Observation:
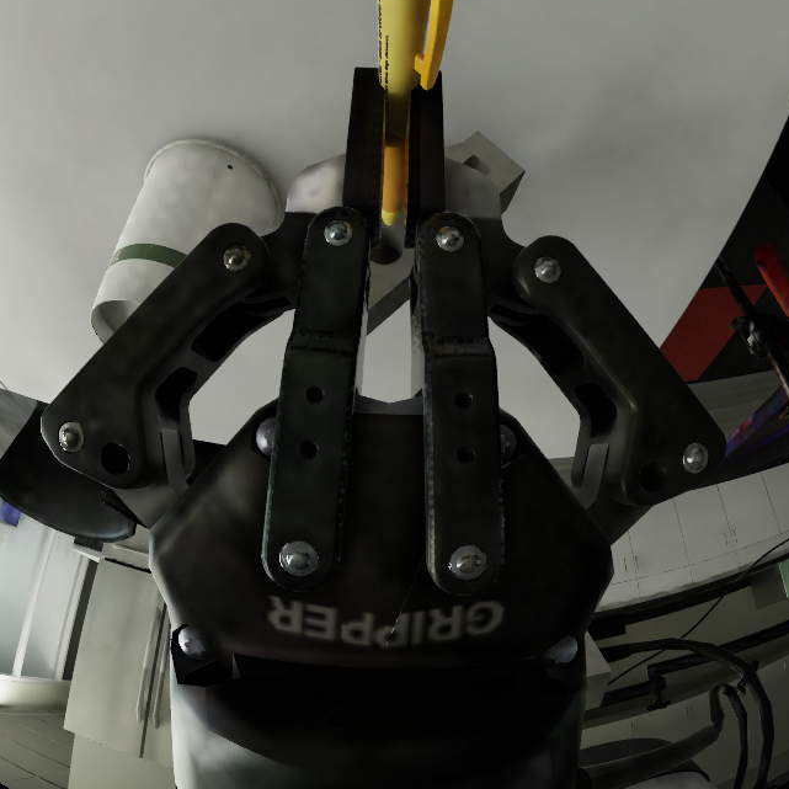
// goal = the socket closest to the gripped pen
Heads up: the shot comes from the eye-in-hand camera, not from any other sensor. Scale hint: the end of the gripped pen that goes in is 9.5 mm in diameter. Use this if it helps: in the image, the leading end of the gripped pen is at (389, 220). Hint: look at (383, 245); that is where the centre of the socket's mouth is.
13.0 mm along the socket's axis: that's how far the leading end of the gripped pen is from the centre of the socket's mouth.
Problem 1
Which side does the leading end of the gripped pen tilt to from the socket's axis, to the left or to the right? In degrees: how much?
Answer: left, 1 deg
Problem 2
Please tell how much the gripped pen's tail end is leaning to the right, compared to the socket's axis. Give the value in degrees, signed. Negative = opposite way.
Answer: 1
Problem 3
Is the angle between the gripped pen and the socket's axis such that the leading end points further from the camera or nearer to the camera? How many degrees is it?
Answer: 0 deg
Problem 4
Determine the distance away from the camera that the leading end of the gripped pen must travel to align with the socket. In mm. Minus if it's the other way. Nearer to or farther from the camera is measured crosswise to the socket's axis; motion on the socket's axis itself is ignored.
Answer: -4.5
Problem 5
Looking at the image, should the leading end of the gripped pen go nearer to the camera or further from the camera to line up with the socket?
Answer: nearer
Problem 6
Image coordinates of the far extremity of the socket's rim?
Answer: (384, 227)
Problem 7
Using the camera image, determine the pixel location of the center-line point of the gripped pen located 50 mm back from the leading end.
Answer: (395, 140)
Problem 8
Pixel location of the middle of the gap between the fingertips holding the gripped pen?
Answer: (397, 94)
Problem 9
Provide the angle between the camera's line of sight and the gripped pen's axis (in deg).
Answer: 26 deg
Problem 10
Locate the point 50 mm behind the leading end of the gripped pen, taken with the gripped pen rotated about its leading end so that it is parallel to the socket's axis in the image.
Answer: (392, 141)
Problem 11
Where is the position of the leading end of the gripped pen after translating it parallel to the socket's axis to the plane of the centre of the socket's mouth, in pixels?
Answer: (389, 235)
